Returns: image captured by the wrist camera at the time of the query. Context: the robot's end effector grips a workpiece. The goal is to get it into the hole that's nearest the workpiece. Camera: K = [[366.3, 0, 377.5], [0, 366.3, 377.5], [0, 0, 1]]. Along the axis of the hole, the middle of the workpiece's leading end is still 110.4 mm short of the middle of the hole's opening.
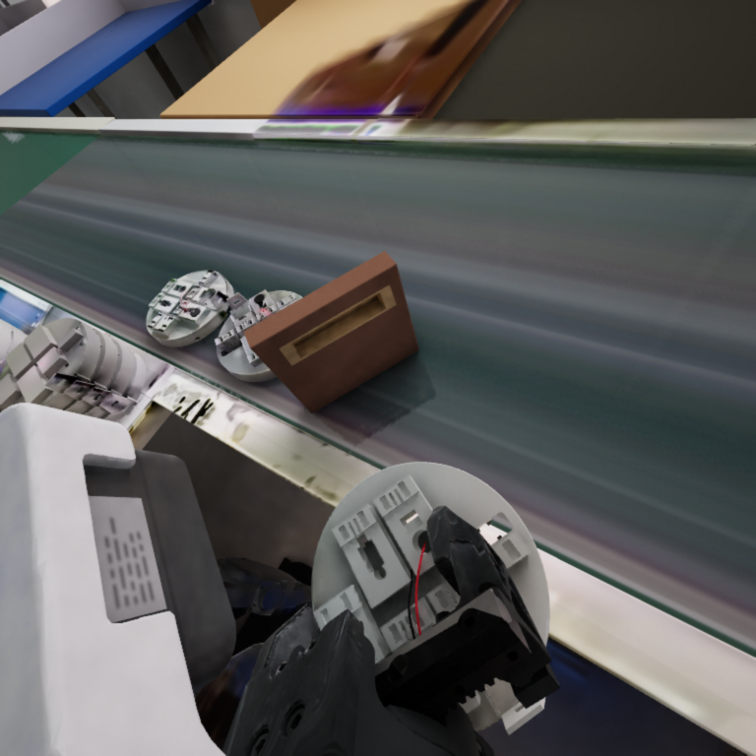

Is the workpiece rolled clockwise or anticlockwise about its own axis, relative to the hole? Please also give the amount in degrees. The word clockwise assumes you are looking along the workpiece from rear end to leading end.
6° anticlockwise

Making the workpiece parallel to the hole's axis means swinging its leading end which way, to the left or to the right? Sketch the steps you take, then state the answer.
Leading end at (365, 482)
50 mm back along its center line: (418, 574)
If it were straight, that would be at (413, 576)
The difference has a component of 5.0 px to the right
At about 2.21 px/mm, that's 5.0 / 2.21 = 2.3 mm
Its rear end leans asin(2.3 / 50) = 3° that way, so its leading end points to the left
Answer: Right

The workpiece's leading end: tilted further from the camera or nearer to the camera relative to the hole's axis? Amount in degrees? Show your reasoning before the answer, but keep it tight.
If it were straight, the workpiece would be seen about 69° from end-on
It's seen about 73° from end-on
Its rear end leans 73 - 69 = 4° further from the camera, so its leading end points nearer to the camera
Answer: 4° nearer

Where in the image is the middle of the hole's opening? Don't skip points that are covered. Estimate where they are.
(339, 326)

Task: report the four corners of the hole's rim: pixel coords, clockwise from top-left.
(290, 344), (380, 292), (386, 308), (300, 358)

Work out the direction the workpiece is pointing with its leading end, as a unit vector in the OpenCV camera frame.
[-0.50, -0.71, 0.49]

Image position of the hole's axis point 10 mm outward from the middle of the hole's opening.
(345, 334)

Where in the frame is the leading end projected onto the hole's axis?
(419, 452)

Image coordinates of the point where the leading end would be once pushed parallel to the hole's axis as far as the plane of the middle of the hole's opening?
(296, 346)

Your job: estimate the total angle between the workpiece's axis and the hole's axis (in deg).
5
